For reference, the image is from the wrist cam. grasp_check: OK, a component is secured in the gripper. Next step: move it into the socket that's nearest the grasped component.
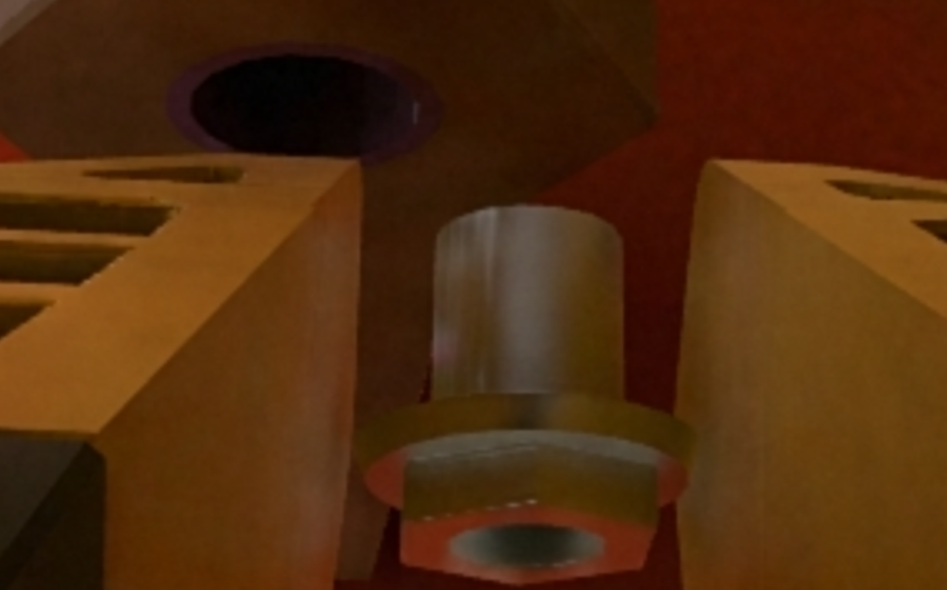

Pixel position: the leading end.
(528, 241)

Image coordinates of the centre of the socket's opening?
(304, 109)

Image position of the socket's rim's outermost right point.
(419, 111)

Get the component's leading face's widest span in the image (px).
184 px

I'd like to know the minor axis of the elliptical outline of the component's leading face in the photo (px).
69 px

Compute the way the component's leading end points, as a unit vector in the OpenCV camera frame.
[0.00, -0.84, 0.55]

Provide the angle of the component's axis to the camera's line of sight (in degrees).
68.2 degrees

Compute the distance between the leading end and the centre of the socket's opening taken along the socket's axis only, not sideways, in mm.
6 mm

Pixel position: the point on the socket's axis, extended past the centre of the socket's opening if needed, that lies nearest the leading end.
(297, 239)

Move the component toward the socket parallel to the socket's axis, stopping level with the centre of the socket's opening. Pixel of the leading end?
(528, 112)

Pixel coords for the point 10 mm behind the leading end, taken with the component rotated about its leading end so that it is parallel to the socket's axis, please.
(529, 470)

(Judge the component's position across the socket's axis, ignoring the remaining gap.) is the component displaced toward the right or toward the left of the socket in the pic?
toward the right

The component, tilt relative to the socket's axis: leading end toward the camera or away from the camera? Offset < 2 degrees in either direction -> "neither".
toward

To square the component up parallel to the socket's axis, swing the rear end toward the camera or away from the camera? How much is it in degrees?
toward, 3.0 degrees
